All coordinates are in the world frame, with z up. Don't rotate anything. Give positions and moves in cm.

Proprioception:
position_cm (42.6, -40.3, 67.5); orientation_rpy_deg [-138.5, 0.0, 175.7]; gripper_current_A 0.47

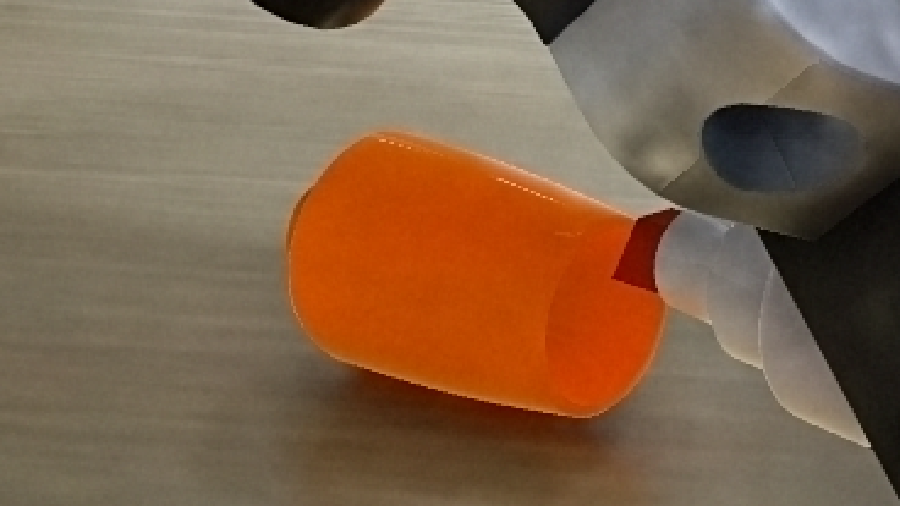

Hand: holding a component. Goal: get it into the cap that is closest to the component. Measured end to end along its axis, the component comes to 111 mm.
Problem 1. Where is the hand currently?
(42.6, -40.3, 67.5)
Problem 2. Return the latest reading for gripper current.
0.47 A
